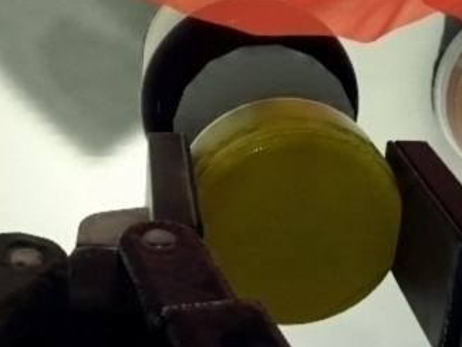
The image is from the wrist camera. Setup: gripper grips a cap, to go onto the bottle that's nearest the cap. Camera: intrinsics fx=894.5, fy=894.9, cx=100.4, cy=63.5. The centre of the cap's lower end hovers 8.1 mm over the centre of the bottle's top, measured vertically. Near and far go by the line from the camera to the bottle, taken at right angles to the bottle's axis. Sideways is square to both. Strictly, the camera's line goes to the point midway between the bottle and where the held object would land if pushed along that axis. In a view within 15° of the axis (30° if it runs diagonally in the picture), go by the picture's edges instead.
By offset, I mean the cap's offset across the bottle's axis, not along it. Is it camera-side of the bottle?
No.

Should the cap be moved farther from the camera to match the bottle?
No

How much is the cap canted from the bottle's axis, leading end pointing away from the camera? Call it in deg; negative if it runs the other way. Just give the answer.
-11

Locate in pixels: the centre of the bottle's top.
(263, 134)

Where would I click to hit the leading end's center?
(278, 193)

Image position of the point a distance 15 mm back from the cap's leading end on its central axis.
(293, 235)

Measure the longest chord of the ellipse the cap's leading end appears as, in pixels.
210 px

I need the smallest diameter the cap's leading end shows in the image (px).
182 px

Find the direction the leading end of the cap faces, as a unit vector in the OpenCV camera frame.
[0.02, -0.35, 0.94]

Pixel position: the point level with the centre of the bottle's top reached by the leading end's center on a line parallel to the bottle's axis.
(273, 180)

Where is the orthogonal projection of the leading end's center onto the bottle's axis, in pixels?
(269, 145)

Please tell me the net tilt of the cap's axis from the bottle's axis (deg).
11°
